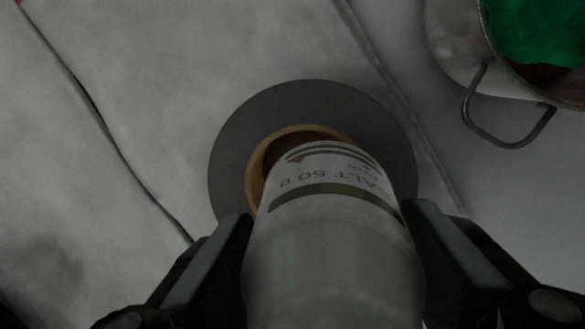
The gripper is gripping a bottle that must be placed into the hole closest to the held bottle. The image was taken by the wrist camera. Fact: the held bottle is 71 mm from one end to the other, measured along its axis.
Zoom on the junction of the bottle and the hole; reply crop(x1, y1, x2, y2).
crop(170, 19, 480, 329)
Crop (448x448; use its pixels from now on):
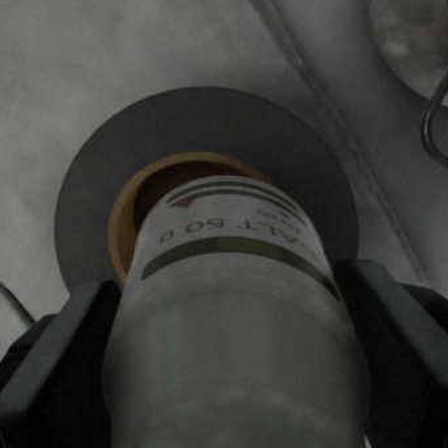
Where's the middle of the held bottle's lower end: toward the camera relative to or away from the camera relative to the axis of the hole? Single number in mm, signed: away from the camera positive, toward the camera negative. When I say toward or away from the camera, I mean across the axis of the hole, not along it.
-2.4
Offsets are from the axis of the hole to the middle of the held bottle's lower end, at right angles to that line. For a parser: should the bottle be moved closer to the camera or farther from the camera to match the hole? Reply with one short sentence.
It should be moved farther from the camera.
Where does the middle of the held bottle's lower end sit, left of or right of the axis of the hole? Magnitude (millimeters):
Right, 7.2 mm
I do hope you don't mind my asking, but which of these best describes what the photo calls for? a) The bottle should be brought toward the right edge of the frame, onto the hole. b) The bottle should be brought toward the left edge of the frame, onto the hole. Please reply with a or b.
b
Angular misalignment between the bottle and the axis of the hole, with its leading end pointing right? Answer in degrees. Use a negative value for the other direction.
-1
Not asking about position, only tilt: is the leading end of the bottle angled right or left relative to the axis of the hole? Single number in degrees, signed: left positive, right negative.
1
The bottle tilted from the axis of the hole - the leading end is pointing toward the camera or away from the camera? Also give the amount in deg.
Toward, 3°
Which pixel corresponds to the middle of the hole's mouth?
(201, 243)
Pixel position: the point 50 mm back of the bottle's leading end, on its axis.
(234, 394)
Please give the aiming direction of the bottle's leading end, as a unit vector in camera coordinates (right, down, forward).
[0.08, -0.28, 0.96]
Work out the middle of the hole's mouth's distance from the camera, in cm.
14.0 cm
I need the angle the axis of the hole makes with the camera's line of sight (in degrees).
18°
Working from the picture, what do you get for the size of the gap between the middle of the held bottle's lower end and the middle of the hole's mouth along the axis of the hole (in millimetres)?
21.1 mm
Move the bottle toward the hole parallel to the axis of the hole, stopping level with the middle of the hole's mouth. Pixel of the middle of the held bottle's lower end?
(227, 237)
